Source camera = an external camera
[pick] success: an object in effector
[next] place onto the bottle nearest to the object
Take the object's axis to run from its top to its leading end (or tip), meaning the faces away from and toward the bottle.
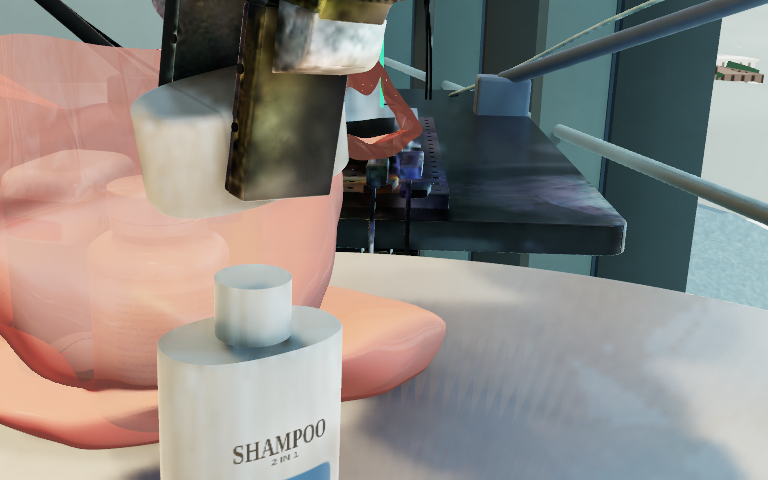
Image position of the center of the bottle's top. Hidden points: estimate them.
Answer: (253, 276)
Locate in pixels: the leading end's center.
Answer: (251, 176)
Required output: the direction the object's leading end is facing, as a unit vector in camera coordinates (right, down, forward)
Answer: [0.04, 0.87, 0.49]
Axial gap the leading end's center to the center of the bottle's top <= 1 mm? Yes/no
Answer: No
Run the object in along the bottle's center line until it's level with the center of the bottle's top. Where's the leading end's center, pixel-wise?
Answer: (250, 286)
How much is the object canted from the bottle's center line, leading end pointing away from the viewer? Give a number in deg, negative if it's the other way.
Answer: +12
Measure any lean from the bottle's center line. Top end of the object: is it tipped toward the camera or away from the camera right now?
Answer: toward
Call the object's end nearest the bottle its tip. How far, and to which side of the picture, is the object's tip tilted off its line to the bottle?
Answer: 7° to the right
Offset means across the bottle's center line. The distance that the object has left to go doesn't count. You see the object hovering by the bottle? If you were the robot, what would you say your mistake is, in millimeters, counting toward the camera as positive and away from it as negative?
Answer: +6.7 mm
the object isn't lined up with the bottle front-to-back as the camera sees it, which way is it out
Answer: forward, toward the camera
